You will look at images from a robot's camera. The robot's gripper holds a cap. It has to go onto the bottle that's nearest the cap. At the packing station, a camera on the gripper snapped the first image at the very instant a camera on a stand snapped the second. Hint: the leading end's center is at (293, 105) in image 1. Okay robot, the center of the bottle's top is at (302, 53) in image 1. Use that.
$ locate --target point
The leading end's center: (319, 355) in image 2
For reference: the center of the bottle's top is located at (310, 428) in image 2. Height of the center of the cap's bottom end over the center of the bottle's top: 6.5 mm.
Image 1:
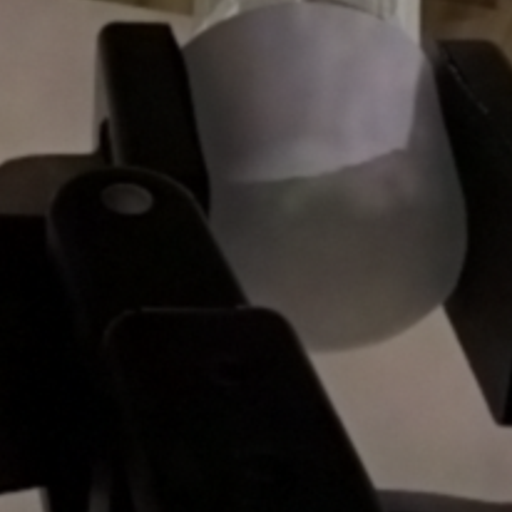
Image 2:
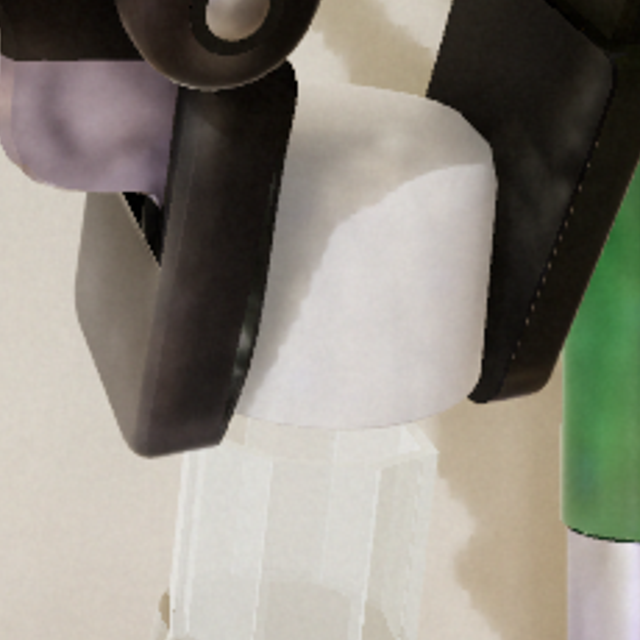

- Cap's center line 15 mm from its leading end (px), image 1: (312, 216)
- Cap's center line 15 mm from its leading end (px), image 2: (330, 198)
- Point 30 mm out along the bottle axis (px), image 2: (347, 96)
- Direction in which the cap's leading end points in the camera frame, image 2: [-0.05, 0.95, 0.31]
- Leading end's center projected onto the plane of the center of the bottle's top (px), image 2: (312, 426)
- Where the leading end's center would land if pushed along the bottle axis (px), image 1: (297, 55)
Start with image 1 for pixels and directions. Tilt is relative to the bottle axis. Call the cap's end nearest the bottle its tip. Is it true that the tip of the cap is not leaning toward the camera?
Yes
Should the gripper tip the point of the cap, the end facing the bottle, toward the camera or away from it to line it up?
Toward the camera
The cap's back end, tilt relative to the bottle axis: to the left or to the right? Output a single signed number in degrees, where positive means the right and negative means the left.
+10
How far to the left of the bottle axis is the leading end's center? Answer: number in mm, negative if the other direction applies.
+0.5
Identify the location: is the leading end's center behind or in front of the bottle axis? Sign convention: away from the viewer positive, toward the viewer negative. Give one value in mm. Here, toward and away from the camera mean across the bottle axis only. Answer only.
+0.5
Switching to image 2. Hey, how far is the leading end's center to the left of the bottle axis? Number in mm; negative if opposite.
-0.1
